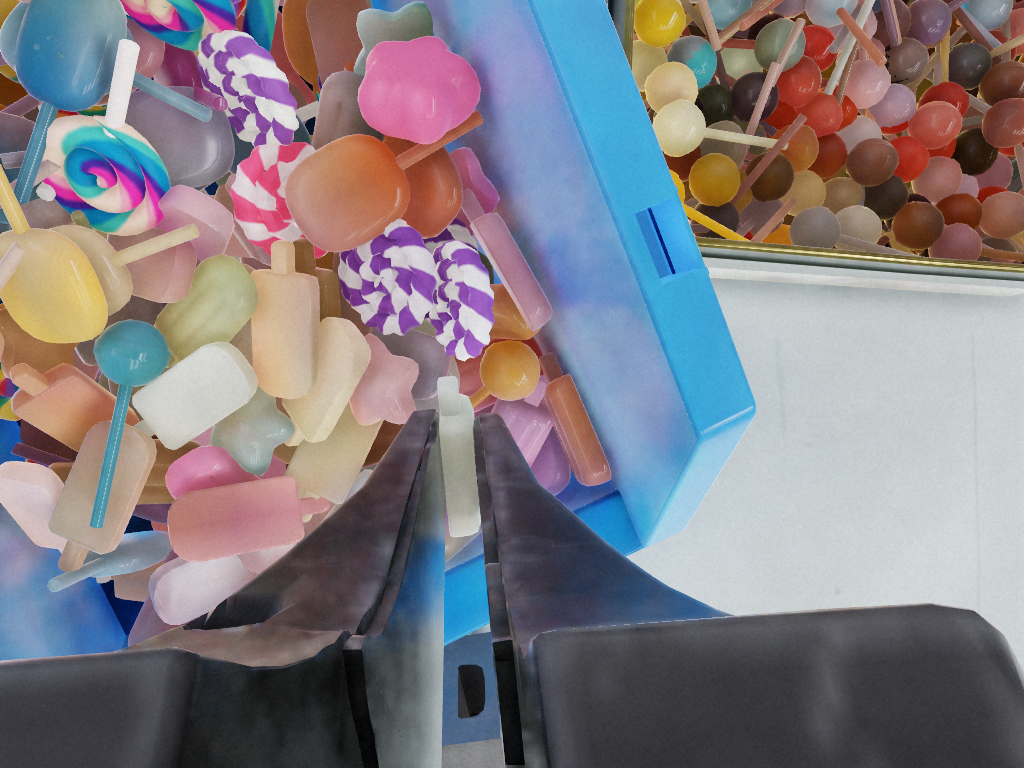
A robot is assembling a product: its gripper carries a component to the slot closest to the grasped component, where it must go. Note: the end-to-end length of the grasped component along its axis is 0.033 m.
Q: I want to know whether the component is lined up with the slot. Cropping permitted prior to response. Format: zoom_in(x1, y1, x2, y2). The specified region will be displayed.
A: zoom_in(180, 168, 780, 768)
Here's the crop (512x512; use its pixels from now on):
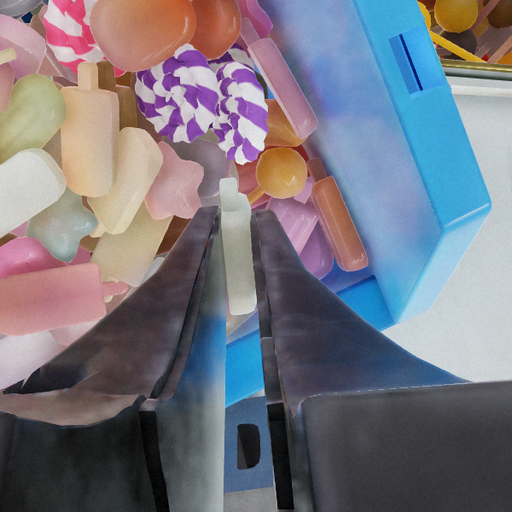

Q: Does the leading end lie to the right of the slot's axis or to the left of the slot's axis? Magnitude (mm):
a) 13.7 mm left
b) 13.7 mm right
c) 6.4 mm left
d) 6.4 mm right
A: d

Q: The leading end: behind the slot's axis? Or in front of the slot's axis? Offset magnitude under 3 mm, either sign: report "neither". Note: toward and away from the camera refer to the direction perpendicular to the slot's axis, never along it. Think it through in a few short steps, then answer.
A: Leading end at (243, 302), slot at (248, 445)
Gap along the axis ≈ 60.1 mm
Pushed straight in, it lands at (276, 465)
Its miss has a component of 26.2 px toward the viewer
Scale that way ≈ 3.05 px/mm
Offset = 26.2 / 3.05 = 8.6 mm
=> in front

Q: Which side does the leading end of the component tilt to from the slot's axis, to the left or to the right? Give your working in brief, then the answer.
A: Leading end at (243, 302)
30 mm back along its center line: (233, 190)
If it were straight, that would be at (221, 193)
The difference has a component of 12.2 px to the right
At about 4.87 px/mm, that's 12.2 / 4.87 = 2.5 mm
Its tail end leans asin(2.5 / 30) = 5° that way, so its leading end points to the left
=> left
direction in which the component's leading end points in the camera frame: [0.04, 0.86, 0.51]
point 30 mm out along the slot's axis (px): (232, 372)
